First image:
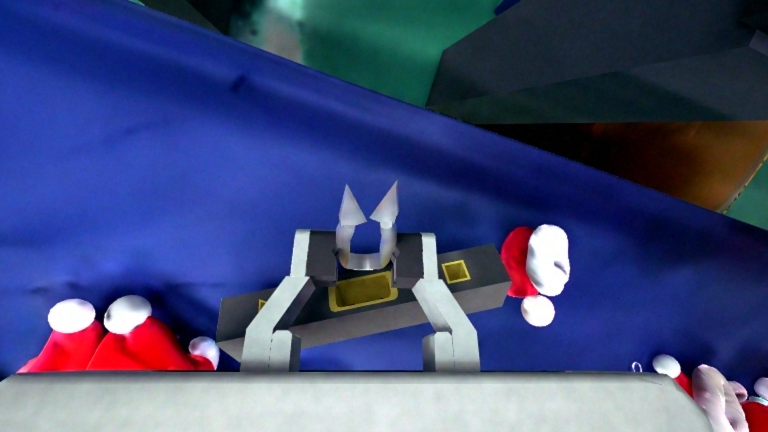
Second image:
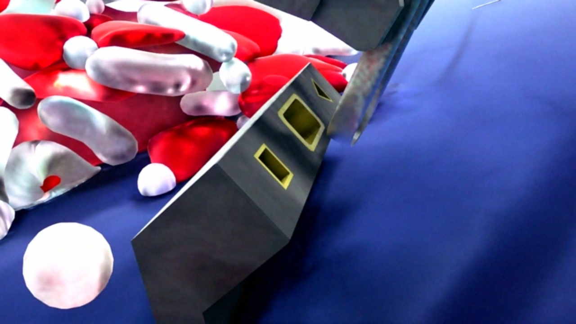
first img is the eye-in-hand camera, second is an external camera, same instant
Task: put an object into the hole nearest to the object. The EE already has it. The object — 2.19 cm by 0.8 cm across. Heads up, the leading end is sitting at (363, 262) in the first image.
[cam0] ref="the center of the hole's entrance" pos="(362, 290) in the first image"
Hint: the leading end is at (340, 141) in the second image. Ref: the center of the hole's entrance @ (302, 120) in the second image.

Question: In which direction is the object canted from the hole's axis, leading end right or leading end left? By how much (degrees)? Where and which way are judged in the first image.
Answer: left, 3°
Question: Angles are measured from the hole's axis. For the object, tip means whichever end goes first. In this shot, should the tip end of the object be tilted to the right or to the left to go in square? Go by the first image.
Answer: It should be tilted to the right.
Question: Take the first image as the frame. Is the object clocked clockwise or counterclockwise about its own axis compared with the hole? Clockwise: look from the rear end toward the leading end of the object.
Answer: clockwise
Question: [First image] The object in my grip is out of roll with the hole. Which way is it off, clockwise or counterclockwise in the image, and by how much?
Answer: Clockwise, by 9°.
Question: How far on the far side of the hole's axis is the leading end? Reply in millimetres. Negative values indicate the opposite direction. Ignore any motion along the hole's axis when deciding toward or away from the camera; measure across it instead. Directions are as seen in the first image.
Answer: 12.1
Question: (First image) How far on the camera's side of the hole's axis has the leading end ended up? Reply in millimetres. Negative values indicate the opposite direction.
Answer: -12.1
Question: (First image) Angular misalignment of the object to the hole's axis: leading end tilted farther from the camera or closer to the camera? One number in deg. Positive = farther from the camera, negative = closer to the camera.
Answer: 24
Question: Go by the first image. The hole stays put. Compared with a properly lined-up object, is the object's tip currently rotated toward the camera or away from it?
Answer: The tip is rotated 24° away from the camera.
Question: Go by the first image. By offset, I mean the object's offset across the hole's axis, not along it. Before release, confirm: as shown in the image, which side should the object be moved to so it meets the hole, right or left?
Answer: Left
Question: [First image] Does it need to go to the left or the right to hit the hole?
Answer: left
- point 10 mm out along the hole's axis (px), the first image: (359, 280)
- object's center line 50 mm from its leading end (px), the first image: (366, 237)
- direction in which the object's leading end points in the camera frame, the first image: [-0.08, 0.31, 0.95]
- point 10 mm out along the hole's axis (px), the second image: (326, 99)
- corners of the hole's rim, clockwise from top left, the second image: (296, 97), (321, 124), (310, 146), (281, 115)
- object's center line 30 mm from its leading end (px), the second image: (383, 53)
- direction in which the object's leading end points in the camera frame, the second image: [-0.37, 0.83, 0.43]
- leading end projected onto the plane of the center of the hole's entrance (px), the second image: (328, 152)
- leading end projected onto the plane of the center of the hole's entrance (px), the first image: (365, 267)
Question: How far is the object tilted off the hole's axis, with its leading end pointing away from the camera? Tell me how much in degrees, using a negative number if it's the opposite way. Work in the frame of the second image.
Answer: 8
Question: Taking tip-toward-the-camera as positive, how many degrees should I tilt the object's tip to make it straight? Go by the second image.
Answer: 8 degrees
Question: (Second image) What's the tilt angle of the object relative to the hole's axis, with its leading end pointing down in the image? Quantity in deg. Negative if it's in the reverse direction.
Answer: 22
